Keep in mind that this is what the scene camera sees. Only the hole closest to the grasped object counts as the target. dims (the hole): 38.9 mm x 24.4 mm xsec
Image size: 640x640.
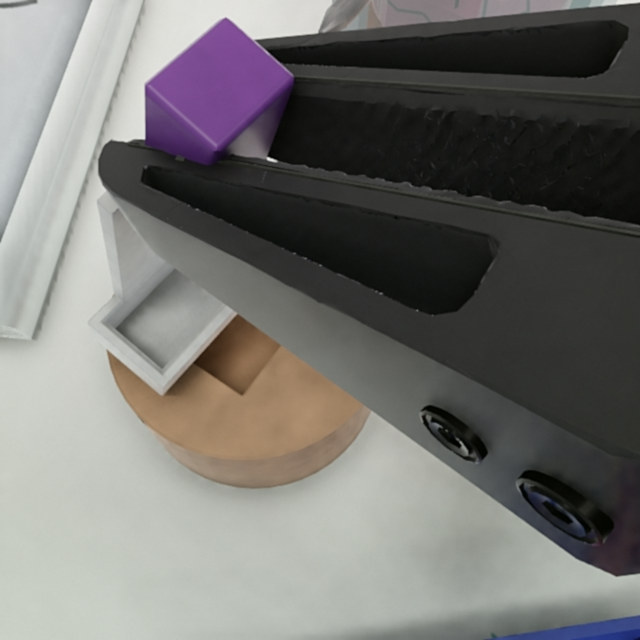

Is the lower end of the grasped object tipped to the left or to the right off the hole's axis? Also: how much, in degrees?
Left, 9 degrees

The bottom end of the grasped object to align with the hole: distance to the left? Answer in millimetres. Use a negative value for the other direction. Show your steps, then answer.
Lower end at [178, 312], hole at [249, 317]
Gap along the axis ≈ 9.6 mm
Pushed straight in, it lands at [185, 327]
Its miss has a component of 64.5 px to the left
Scale that way ≈ 3.65 px/mm
Offset = 64.5 / 3.65 = 17.7 mm
Final answer: -17.7

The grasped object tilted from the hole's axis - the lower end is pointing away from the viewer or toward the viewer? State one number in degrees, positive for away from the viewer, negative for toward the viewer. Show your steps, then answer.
Lower end at [178, 312]
50 mm back along its center line: [190, 249]
If it were straight, that would be at [130, 199]
The difference has a component of 56.8 px toward the viewer
At about 4.36 px/mm, that's 56.8 / 4.36 = 13.0 mm
Its upper end leans asin(13.0 / 50) = 15° that way, so its lower end points away from the viewer
Final answer: 15

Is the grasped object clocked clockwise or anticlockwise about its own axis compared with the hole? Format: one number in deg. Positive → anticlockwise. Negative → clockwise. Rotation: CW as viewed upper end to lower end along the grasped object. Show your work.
Across its lower end, its midline runs from [145, 283] to [211, 341]
Matched to the hole, that would run from [143, 285] to [213, 339]
So it's rolled about 3° clockwise
Final answer: -3

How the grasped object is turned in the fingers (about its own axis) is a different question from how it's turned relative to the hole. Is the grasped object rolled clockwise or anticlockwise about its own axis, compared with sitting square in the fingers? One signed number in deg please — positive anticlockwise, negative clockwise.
-5

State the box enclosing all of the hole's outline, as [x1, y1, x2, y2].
[170, 246, 324, 396]

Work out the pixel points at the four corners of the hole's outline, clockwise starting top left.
[255, 246], [324, 288], [242, 396], [170, 347]

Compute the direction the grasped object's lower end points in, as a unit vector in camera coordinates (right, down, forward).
[-0.25, 0.23, 0.94]

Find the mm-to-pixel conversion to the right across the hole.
3.6

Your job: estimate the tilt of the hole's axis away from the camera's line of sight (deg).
26 degrees

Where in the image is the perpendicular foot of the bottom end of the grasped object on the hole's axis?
[246, 301]
